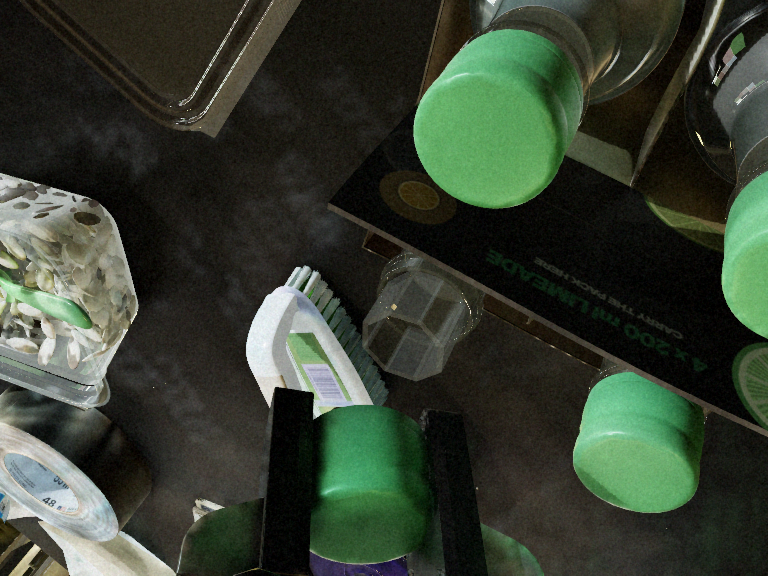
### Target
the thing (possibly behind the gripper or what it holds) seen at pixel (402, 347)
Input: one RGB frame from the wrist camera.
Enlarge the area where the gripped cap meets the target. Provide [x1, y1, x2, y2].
[200, 176, 600, 576]
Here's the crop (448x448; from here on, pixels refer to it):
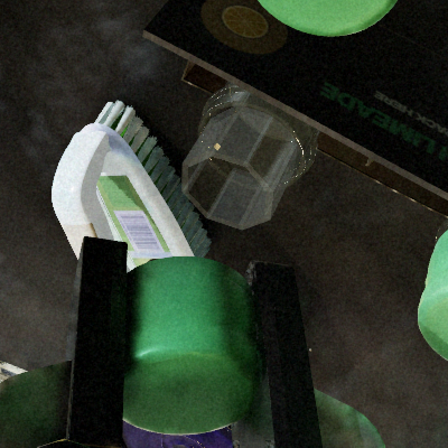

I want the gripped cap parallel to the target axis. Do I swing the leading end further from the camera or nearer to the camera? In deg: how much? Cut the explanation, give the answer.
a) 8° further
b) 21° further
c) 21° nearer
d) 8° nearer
d

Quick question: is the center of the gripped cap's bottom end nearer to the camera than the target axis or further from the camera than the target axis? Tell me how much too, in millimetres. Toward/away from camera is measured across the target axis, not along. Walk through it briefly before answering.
Leading end at (181, 302), target at (226, 191)
Gap along the axis ≈ 25.7 mm
Pushed straight on, it lands at (234, 204)
Its miss has a component of 7.5 px further from the camera
Scale that way ≈ 3.35 px/mm
Offset = 7.5 / 3.35 = 2.2 mm
Answer: 2.2 mm further

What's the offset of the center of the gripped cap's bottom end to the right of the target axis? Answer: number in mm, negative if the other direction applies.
2.6
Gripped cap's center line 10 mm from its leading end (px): (182, 350)
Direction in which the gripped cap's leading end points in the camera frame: [-0.04, -0.65, 0.76]
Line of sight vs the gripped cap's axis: 52°
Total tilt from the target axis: 25°
